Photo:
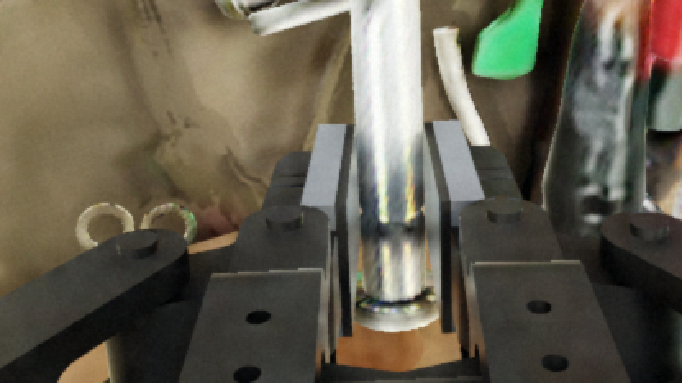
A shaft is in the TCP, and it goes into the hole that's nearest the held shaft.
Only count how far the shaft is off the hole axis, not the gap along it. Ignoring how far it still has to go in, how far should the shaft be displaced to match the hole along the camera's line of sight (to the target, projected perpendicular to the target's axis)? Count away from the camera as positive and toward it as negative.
-6 mm

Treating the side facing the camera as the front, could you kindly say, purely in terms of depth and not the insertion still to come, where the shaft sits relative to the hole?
Behind it

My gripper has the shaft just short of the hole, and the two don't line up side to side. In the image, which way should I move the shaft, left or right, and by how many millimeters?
Left, 7 mm

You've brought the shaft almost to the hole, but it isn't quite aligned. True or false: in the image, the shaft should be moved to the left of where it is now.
True

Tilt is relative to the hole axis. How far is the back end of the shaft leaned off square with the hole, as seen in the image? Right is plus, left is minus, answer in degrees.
6°

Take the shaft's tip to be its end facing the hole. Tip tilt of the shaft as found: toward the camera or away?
As found, the tip is tilted 2° toward the camera.

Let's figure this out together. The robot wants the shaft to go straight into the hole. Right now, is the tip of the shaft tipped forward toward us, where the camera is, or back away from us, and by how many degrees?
Forward toward us, 2 degrees.

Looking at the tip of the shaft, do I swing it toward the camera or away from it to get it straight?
Away
